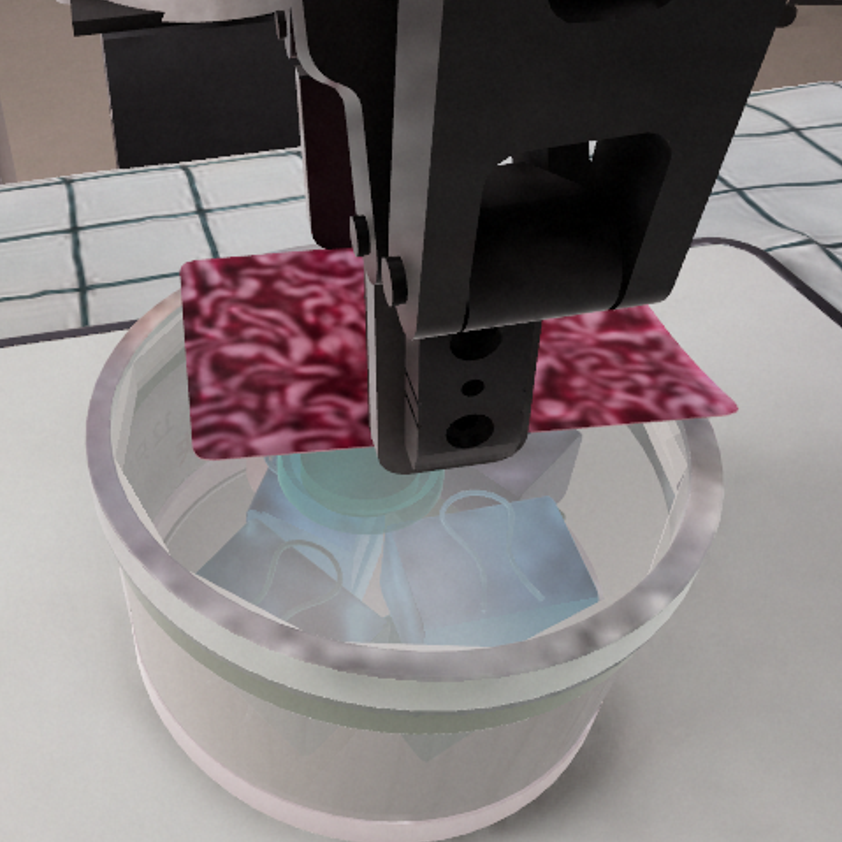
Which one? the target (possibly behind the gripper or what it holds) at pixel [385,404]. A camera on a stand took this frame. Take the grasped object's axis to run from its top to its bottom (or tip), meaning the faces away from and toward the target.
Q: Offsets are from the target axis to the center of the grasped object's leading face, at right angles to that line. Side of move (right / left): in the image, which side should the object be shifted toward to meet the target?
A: Left
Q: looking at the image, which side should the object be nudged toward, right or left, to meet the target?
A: left
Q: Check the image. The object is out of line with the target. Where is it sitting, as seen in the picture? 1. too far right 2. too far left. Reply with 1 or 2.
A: 1
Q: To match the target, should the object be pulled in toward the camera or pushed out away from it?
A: Pulled in
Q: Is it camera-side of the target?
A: No.
